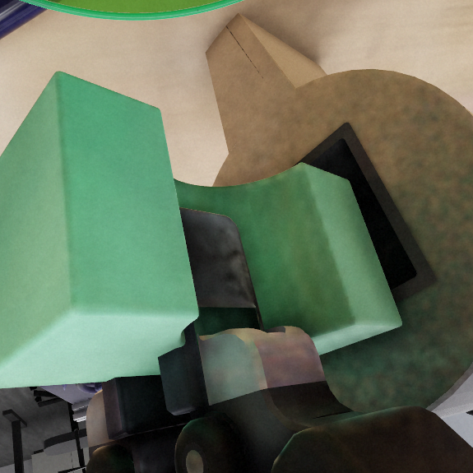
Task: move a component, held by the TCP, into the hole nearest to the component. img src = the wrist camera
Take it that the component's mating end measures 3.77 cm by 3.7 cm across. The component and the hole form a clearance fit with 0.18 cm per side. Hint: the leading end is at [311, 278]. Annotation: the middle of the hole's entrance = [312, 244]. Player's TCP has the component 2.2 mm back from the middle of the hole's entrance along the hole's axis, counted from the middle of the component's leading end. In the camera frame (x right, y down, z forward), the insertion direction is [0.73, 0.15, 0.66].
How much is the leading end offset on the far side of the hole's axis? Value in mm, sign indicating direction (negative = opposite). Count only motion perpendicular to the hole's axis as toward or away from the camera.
-3.4
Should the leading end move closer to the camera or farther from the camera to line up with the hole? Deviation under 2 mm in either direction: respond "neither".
Farther
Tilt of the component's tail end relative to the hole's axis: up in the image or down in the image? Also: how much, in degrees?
Down, 0.5°
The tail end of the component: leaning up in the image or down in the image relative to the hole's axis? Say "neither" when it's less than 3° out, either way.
neither
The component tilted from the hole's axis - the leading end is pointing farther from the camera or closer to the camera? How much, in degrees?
Closer, 0.9°
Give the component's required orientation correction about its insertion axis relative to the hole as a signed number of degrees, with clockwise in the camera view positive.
-6.3°
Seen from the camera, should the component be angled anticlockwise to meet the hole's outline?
Yes
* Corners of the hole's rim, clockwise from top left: [237, 223], [343, 136], [418, 275], [282, 350]
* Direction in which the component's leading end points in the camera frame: [0.74, 0.15, 0.65]
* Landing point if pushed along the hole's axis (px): [317, 278]
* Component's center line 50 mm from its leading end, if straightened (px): [148, 254]
